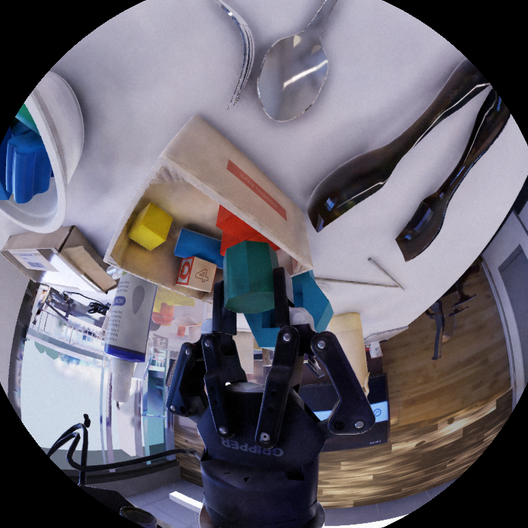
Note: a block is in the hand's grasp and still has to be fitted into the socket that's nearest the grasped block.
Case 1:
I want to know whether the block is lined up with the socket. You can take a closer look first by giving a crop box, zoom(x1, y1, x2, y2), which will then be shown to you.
zoom(220, 220, 350, 350)
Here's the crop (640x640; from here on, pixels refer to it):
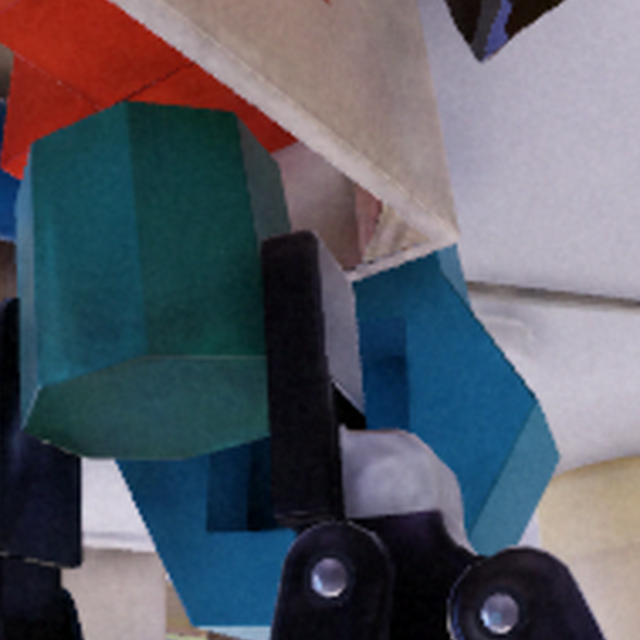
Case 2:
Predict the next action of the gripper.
Swing the block's rear end 2 deg to the right, pivoting on its leading end. Roll it 10 deg clockwise, as seen from its rear end. Shift the block 2.4 mm to the left. Then push it straight in.
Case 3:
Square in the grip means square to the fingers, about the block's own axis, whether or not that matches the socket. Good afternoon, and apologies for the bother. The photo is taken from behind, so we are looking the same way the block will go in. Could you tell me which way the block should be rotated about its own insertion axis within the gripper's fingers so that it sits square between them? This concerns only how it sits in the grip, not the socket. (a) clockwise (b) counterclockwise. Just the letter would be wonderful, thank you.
a
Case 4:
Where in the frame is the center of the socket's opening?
(306, 425)
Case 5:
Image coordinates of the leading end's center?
(217, 334)
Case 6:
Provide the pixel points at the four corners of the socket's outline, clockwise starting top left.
(215, 341), (405, 314), (411, 521), (205, 533)
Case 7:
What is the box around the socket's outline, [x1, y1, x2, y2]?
[205, 314, 411, 533]
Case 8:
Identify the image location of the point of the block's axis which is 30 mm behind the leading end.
(119, 262)
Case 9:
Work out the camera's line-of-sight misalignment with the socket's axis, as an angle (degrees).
26 deg
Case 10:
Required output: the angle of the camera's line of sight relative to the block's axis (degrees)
34 deg
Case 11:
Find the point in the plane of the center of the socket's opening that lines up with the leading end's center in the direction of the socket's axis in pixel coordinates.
(317, 423)
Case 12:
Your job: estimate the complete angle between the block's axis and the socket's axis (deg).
3 deg
